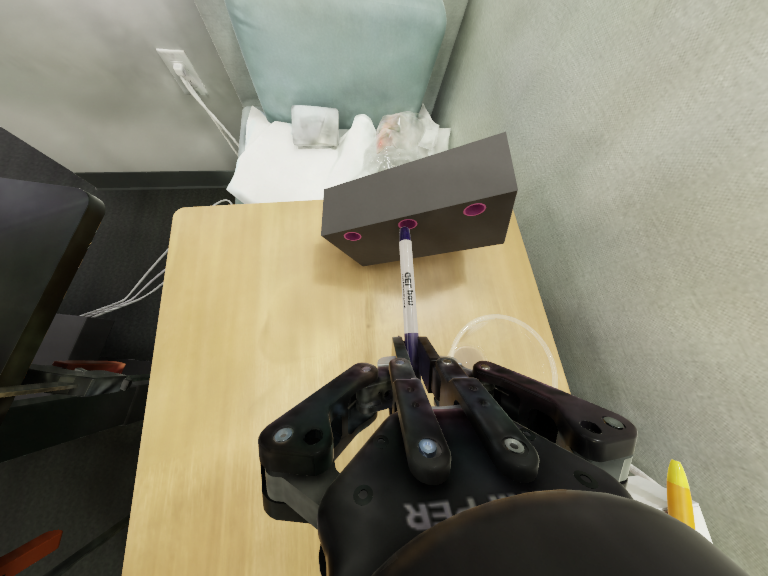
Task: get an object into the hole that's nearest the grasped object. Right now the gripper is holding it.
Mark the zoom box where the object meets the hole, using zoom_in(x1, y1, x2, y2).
zoom_in(360, 180, 460, 280)
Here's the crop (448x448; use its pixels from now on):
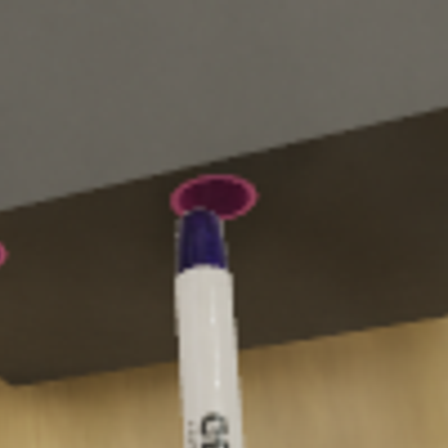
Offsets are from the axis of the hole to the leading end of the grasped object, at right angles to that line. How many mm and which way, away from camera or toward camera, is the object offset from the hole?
4.1 mm toward the camera.
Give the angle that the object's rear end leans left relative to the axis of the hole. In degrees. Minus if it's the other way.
-1
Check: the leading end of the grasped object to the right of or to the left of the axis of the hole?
left
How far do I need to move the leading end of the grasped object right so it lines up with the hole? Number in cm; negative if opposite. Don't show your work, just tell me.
0.31
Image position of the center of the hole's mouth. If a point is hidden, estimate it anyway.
[213, 199]
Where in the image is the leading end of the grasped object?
[198, 214]
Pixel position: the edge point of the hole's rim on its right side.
[250, 196]
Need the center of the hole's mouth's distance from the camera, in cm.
21.0 cm
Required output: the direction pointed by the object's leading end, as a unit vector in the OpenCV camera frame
[-0.02, -0.95, 0.30]
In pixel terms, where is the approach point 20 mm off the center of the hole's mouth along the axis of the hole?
[218, 290]
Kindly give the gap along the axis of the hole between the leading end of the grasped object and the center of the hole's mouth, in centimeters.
0.54 cm
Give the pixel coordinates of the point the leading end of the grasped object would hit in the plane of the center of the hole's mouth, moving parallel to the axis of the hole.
[197, 189]
